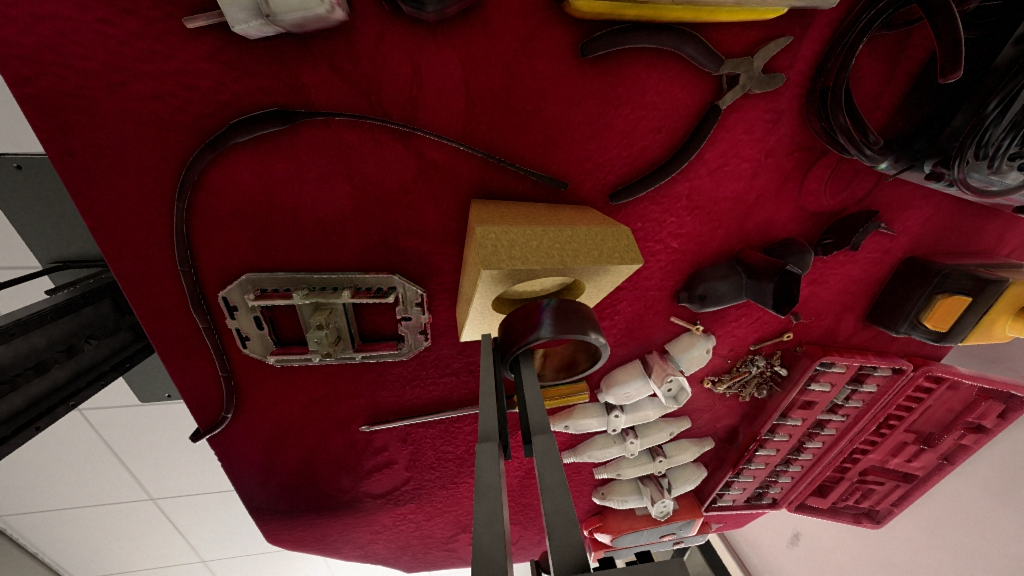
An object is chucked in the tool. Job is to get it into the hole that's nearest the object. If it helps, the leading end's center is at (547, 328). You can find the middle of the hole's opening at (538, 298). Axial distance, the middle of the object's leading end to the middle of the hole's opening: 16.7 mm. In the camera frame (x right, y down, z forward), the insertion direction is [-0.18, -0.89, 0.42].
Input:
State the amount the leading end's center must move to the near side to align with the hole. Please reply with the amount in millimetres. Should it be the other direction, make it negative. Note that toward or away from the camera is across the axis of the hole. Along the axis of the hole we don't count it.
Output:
-5
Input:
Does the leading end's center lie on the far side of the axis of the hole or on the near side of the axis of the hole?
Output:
Near side
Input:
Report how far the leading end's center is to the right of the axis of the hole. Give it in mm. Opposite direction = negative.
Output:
1
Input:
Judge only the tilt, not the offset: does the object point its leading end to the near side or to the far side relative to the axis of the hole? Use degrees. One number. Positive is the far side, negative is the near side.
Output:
16.8
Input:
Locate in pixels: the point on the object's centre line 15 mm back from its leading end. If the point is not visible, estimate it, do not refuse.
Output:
(554, 358)
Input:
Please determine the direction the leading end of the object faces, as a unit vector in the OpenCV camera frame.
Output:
[-0.12, -0.74, 0.66]
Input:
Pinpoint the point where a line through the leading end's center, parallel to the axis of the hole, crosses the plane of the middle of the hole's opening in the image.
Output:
(539, 294)
